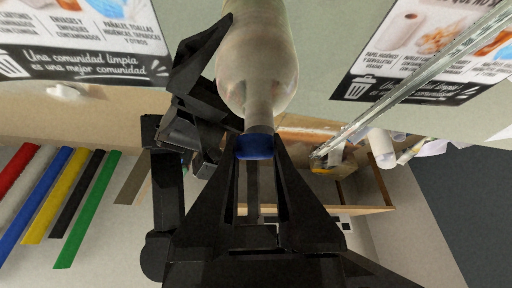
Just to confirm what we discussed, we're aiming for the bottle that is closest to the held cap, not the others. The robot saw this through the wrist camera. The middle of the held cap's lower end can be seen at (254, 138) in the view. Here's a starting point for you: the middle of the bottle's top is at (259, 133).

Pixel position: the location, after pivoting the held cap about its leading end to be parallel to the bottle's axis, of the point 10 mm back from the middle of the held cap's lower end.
(254, 149)
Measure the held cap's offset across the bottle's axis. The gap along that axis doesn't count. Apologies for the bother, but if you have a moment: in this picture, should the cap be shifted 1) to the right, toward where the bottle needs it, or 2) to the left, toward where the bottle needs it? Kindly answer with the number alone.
1
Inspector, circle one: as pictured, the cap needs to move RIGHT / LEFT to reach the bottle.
Right
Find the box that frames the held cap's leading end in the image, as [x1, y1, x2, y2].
[235, 132, 273, 142]
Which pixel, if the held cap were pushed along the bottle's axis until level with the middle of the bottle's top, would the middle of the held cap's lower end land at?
(254, 131)
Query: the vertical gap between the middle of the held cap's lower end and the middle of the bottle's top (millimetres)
6.2
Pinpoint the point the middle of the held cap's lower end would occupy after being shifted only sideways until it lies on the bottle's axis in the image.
(260, 140)
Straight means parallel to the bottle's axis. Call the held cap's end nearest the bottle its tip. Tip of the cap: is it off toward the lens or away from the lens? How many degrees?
Toward the lens, 16°
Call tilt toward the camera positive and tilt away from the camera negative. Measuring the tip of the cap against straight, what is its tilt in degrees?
+16°
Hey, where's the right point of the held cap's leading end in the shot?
(273, 137)
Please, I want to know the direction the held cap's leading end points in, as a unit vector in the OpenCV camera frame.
[-0.03, -0.98, 0.21]
